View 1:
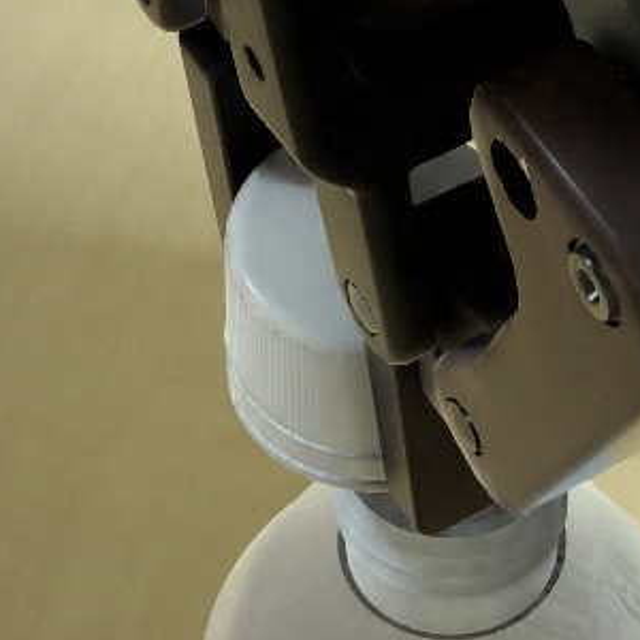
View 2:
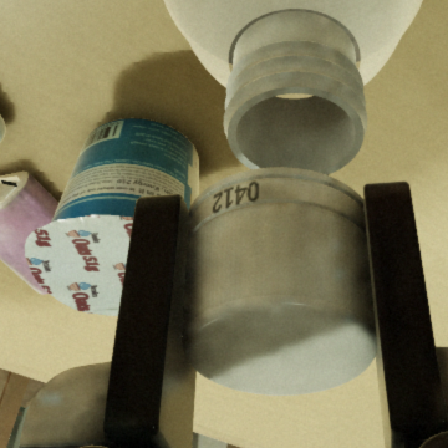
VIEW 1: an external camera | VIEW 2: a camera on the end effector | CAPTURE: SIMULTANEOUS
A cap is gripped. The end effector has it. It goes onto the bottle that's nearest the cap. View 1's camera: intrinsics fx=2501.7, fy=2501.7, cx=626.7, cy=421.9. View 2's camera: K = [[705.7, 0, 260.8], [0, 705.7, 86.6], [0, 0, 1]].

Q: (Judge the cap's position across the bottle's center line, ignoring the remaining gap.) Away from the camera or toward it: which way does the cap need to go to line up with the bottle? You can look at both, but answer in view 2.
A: toward

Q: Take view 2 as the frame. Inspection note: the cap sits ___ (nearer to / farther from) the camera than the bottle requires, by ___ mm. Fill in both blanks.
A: Farther from, 6.7 mm

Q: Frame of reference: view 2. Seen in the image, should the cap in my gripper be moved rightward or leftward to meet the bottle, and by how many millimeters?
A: Rightward, 3.0 mm
